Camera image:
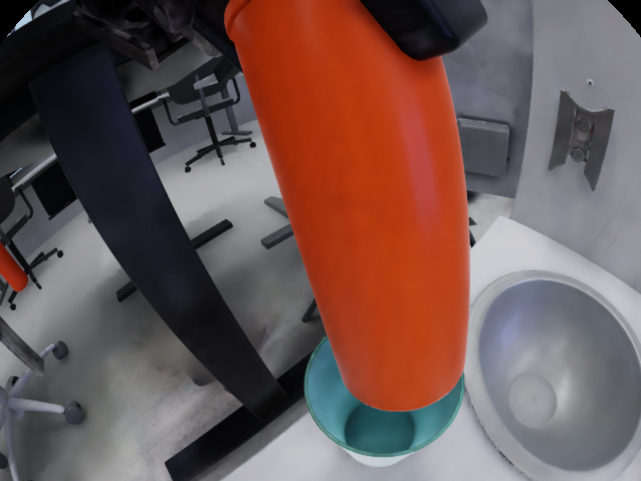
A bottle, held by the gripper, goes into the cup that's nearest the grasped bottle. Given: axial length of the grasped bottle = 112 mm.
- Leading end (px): (402, 359)
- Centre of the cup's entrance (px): (385, 375)
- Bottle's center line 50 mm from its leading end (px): (370, 172)
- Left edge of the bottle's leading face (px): (342, 360)
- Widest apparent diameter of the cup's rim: 153 px
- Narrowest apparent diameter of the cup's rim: 136 px
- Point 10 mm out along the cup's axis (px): (386, 359)
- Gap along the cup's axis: 7.0 mm
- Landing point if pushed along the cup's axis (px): (400, 371)

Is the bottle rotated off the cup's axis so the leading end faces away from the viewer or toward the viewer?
Toward

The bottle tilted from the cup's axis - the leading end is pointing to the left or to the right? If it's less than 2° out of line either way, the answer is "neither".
Right

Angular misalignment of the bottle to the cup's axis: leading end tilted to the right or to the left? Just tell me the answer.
Right

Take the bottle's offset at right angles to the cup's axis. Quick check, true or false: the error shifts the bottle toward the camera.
False

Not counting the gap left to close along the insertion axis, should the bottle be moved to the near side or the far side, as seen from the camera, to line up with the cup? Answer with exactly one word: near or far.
near
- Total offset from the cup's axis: 4.9 mm
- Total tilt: 16°
